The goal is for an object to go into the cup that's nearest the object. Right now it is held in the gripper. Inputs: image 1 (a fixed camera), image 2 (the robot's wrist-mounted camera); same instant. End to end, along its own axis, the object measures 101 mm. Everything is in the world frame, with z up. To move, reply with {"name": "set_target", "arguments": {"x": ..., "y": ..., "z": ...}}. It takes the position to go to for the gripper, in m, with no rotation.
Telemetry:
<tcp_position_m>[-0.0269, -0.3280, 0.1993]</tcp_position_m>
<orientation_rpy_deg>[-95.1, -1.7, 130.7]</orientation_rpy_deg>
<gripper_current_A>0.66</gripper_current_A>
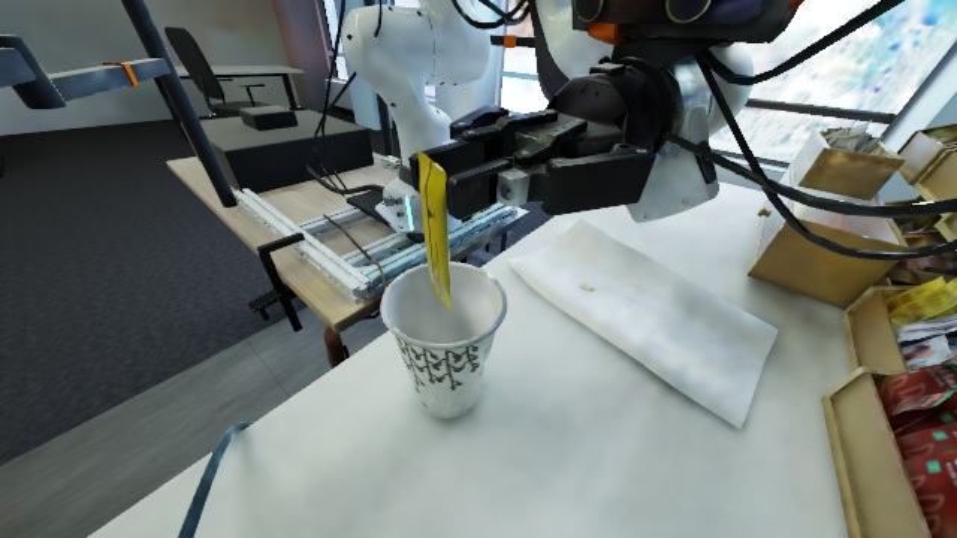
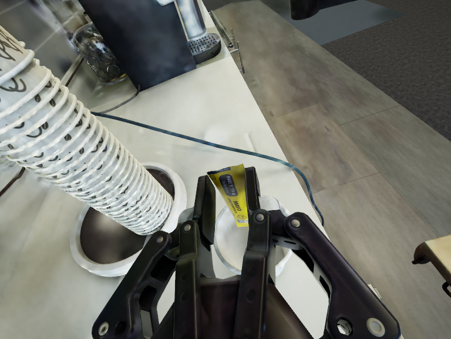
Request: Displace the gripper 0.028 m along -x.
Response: {"name": "set_target", "arguments": {"x": -0.0549, "y": -0.3280, "z": 0.1993}}
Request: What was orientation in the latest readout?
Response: [-95.1, -1.7, 130.7]
